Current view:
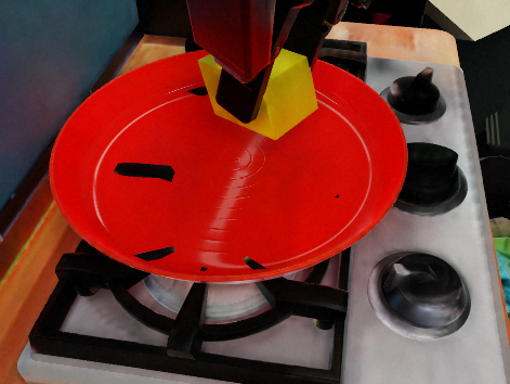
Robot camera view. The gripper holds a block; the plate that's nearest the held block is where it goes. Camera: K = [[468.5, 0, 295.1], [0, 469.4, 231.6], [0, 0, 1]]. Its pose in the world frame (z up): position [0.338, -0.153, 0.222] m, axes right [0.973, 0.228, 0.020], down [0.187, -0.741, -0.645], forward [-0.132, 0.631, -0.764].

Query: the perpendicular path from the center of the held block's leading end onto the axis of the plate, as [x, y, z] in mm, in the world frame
[-14.8, -14.3, 0.0]

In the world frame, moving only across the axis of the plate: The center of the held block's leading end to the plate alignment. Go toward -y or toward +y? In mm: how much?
-y, 14.3 mm

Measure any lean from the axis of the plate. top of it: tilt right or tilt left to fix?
left

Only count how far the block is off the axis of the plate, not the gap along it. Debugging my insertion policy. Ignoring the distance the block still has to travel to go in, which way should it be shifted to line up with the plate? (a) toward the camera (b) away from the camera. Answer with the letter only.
a

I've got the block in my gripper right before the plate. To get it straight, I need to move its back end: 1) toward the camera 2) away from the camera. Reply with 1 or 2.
1

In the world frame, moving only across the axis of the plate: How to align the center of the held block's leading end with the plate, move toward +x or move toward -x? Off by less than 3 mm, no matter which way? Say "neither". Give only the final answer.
-x

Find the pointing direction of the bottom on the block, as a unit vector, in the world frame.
[-0.02, -0.10, -0.99]

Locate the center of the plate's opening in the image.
(233, 136)

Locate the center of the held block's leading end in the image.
(267, 111)

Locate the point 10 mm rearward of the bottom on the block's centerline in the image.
(267, 93)

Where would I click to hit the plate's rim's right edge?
(398, 128)

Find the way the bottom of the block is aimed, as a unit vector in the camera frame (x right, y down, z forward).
[-0.06, 0.71, 0.70]

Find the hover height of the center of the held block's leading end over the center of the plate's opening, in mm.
8.6 mm

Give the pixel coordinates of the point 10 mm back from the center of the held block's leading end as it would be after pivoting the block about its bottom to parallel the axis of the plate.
(266, 94)

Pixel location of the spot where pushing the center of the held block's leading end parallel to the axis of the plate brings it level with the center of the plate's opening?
(267, 124)
